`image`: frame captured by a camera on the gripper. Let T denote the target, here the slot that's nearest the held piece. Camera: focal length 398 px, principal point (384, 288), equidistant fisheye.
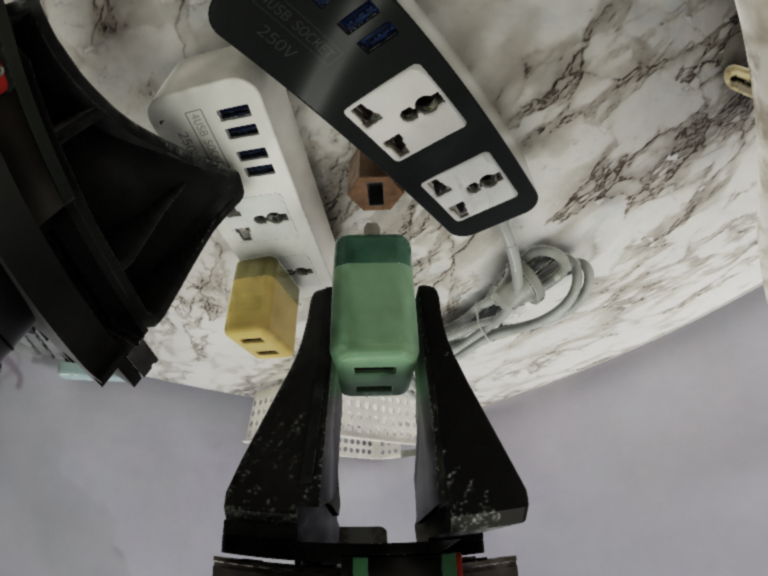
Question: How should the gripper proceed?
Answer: Swing the held piece's rear end 3° farther from the camera, pivoting on its leading end. Turn it 4° counterclockwise, as seen from its rear end. Move the held piece 1.7 mm right and 8.1 mm farther from the camera. Then slide it straight in.
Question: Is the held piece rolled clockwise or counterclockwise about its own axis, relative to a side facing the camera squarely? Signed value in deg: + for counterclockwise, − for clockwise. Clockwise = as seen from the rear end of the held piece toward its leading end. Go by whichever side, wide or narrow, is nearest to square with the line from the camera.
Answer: -1
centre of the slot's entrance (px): (375, 194)
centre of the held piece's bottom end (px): (371, 233)
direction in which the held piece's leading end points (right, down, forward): [-0.03, -0.84, 0.54]
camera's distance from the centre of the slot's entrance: 18.8 cm
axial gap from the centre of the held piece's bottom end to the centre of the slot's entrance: 29.7 mm
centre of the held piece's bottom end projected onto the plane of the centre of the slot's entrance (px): (372, 182)
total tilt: 3°
